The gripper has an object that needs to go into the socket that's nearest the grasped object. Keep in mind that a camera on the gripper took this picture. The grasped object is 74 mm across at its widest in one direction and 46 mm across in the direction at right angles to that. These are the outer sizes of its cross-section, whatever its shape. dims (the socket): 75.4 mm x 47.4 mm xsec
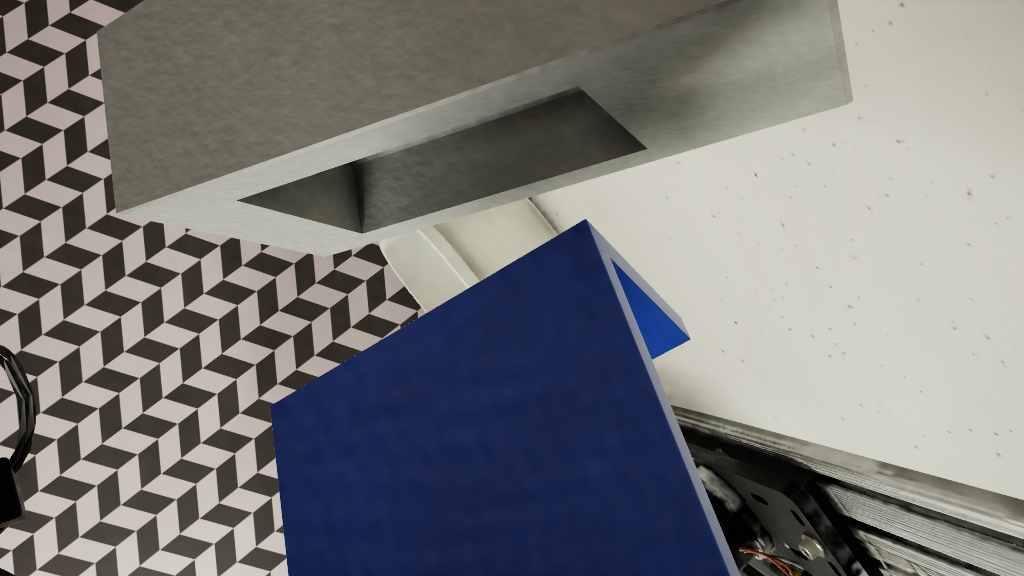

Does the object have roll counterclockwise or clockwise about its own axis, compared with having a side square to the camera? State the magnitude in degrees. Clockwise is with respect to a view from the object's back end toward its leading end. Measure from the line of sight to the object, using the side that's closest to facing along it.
counterclockwise, 25 deg

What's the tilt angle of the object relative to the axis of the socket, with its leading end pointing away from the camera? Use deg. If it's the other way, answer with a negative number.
26

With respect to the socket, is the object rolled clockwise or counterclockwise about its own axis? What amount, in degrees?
counterclockwise, 2 deg

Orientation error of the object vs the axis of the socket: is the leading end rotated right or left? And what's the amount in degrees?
left, 5 deg

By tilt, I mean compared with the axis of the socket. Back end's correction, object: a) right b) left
b
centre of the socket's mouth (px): (450,173)
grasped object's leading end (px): (482,359)
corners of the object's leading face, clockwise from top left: (268,405), (585,217), (681,317), (406,464)
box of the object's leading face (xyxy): [268, 217, 681, 464]
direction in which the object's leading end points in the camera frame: [-0.25, -0.78, 0.58]
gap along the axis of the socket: 40 mm
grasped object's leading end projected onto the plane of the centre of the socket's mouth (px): (450,173)
